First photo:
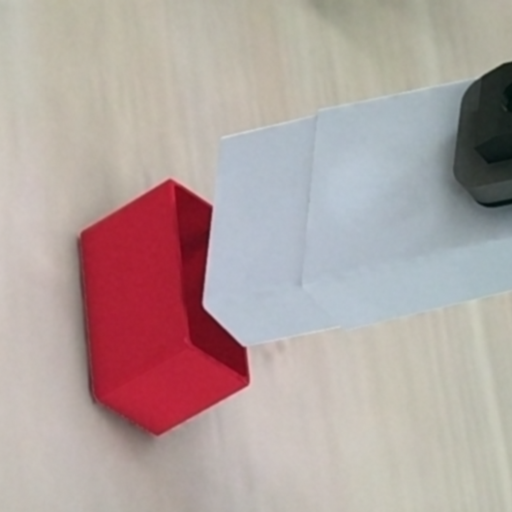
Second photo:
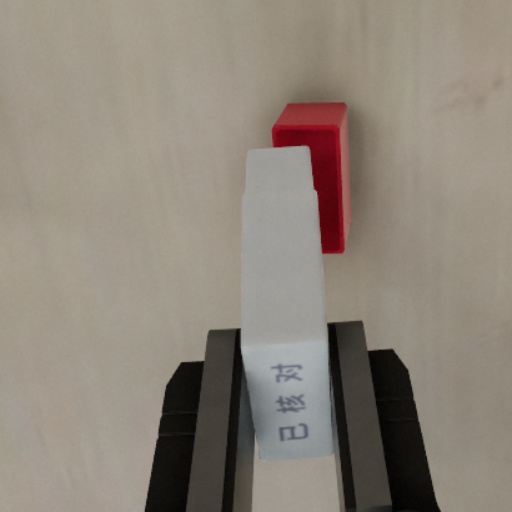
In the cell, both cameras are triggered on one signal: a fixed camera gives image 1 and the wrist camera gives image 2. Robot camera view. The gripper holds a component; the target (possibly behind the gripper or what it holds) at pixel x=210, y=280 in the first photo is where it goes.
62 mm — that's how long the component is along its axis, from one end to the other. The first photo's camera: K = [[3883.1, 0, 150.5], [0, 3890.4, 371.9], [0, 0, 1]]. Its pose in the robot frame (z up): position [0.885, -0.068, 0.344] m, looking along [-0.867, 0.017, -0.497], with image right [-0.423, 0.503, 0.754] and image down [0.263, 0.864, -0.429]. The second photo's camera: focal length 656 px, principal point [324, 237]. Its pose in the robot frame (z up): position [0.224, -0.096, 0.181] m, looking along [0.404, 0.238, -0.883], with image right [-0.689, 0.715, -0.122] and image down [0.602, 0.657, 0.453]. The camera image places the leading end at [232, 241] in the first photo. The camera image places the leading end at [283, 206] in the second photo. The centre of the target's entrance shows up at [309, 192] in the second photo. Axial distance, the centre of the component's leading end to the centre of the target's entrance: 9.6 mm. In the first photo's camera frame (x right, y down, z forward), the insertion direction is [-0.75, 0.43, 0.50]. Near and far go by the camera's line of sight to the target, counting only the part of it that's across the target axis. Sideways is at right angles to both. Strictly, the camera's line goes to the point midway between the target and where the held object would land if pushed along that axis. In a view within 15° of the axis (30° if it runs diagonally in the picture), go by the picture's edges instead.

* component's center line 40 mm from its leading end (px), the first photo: [440, 195]
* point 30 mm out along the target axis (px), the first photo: [344, 202]
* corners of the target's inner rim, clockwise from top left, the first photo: [172, 181], [229, 219], [247, 380], [189, 343]
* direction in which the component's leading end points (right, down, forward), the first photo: [-0.86, 0.17, 0.48]
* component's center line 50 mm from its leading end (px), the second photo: [289, 356]
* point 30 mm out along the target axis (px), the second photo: [290, 244]
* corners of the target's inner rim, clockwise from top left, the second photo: [274, 129], [335, 128], [341, 251], [285, 250]
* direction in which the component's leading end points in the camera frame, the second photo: [-0.07, -0.62, 0.78]
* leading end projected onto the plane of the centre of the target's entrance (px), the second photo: [289, 191]
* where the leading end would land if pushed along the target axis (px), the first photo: [190, 266]

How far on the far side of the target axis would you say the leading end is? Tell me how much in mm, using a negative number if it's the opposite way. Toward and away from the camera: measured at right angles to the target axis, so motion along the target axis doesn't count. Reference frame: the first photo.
-4

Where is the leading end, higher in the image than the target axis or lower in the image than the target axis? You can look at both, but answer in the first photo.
higher

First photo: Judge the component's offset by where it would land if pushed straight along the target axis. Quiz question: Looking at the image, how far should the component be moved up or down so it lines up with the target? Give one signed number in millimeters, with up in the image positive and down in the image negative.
-4 mm
